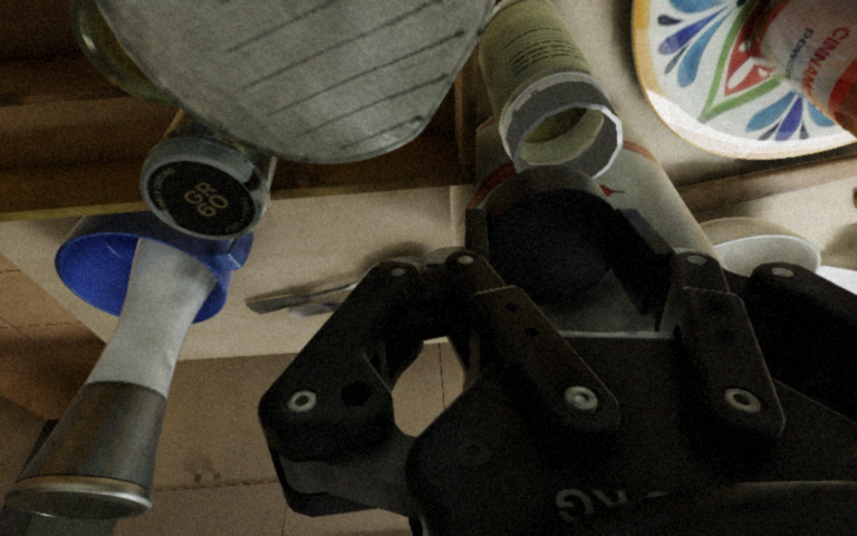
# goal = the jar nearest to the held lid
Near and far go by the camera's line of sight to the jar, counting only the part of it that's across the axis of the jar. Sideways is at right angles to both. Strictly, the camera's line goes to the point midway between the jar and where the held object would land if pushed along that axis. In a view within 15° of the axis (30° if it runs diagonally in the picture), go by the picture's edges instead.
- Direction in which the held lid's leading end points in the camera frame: [0.01, -0.57, 0.82]
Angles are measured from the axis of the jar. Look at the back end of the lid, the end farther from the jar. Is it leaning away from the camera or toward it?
Toward it
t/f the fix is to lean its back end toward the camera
false
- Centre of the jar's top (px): (568,152)
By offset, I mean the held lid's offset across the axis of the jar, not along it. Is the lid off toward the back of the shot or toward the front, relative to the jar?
Toward the back
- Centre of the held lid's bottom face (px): (541,225)
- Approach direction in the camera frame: [-0.06, -0.76, 0.65]
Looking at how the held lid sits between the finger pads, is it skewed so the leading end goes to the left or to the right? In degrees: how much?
2.3° left
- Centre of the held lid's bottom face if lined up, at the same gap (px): (587,196)
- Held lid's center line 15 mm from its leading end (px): (549,246)
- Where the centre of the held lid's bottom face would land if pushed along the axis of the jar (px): (526,181)
